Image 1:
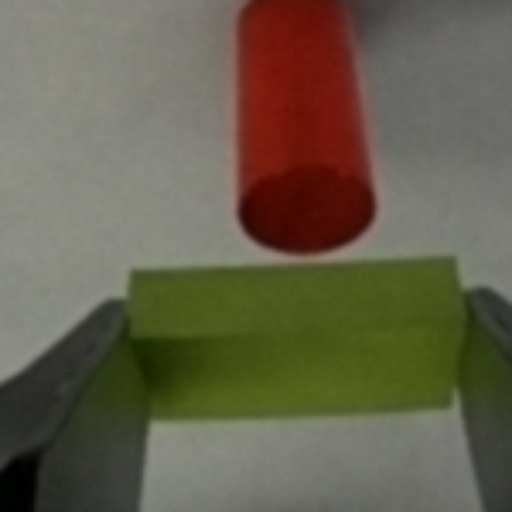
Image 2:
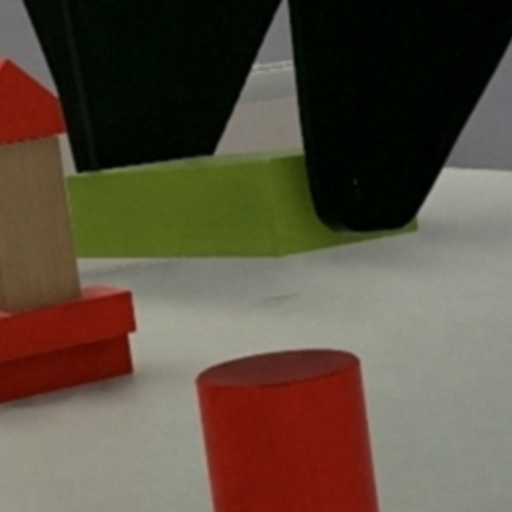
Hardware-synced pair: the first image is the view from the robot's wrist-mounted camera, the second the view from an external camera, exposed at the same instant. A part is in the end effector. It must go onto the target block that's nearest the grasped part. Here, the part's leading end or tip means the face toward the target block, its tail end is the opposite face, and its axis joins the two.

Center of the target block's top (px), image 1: (307, 214)
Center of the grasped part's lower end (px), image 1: (295, 311)
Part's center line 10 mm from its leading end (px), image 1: (297, 362)
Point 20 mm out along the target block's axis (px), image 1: (315, 311)
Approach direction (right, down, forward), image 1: [-0.07, -0.70, 0.71]
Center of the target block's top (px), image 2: (276, 366)
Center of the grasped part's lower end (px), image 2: (237, 245)
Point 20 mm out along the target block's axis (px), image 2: (259, 233)
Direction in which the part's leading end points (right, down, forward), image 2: [0.12, 0.99, 0.07]
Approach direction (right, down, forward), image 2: [0.14, 0.98, 0.12]
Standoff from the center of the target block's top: 0.0185 m
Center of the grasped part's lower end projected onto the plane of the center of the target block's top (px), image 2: (254, 367)
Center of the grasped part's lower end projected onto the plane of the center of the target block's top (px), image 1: (289, 222)
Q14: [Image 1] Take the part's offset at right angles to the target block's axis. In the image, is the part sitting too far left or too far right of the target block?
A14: Left
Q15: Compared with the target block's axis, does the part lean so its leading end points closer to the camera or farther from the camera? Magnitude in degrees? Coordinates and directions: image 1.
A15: Farther, 2°
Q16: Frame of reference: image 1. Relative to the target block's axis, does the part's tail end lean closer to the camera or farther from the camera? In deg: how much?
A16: Closer, 2°
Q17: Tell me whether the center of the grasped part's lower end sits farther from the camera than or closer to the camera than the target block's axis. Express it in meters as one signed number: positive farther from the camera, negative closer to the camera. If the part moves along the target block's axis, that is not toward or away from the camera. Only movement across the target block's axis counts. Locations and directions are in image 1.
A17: 0.0018
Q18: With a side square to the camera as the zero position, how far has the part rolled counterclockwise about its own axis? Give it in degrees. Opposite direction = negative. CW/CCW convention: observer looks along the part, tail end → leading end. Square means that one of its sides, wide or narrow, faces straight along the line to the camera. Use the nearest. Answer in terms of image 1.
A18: 1
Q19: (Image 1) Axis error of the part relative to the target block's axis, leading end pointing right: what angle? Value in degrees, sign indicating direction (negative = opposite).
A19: 1
